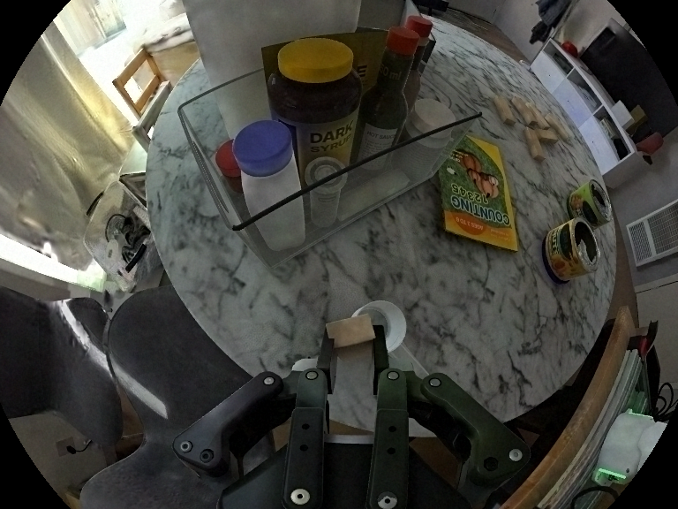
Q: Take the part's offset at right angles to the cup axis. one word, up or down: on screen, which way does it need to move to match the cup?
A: up
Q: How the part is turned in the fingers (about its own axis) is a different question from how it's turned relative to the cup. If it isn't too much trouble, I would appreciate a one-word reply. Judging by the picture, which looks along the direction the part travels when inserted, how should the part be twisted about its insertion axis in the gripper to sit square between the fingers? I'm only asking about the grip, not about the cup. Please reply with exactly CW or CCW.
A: CW
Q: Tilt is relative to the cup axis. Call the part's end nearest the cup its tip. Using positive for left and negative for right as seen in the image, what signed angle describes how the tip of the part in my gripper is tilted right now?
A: -10°
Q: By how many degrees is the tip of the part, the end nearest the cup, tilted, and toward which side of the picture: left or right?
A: 10° to the right
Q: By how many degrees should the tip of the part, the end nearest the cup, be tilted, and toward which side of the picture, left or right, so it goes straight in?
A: 10° to the left
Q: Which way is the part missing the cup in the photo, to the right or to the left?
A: It's missing it to the left.
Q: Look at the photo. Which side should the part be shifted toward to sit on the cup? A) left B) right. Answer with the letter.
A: B
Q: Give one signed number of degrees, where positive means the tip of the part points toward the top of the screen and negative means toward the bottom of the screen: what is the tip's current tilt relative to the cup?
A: -13
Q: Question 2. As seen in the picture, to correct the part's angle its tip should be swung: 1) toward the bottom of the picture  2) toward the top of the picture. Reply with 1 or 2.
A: 2
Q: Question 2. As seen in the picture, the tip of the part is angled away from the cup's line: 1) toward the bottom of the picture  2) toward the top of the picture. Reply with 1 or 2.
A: 1
